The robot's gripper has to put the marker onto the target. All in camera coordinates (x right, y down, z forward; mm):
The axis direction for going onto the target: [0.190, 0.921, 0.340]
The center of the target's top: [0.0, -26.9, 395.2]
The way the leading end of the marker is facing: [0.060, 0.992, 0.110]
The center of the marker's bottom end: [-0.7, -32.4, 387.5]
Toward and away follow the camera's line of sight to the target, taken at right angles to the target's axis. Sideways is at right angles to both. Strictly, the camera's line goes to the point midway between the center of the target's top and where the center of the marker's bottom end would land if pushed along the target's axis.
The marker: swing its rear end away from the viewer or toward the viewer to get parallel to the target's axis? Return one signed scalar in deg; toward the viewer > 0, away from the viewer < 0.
14
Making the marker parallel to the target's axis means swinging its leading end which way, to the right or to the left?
right
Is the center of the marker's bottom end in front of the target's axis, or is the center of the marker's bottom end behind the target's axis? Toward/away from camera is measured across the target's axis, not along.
in front
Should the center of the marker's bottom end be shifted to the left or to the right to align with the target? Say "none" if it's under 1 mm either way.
none
